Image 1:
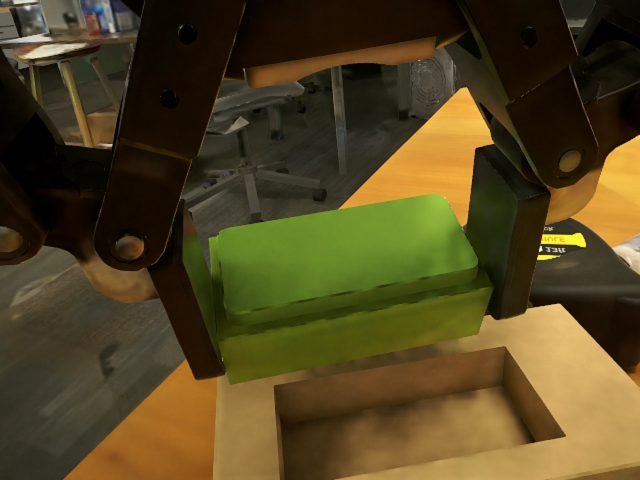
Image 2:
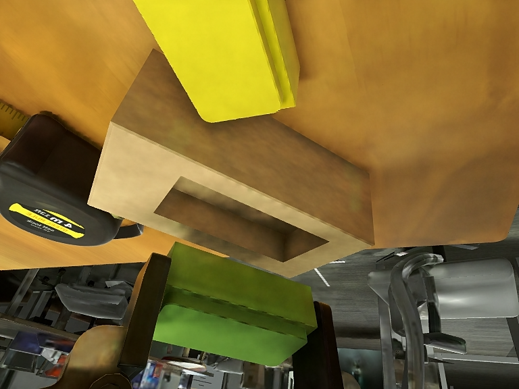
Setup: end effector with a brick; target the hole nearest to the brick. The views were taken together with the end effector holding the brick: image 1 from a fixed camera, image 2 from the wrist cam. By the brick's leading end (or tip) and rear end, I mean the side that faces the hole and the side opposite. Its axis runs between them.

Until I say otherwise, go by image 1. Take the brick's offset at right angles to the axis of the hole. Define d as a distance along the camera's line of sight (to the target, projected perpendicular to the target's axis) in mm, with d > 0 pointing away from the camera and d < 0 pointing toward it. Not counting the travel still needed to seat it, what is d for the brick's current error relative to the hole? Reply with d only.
20.7
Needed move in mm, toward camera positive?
20.7 mm
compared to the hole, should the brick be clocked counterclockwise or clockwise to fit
clockwise
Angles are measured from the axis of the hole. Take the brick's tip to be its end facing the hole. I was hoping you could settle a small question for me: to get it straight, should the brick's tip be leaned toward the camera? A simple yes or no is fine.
Yes
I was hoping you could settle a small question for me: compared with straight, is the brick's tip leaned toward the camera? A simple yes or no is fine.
No
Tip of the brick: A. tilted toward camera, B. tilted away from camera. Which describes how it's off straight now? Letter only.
B
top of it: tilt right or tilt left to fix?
left
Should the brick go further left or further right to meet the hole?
right
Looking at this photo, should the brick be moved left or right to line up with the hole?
It should be moved right.
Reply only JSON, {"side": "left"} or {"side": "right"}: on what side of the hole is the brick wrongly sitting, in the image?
{"side": "left"}
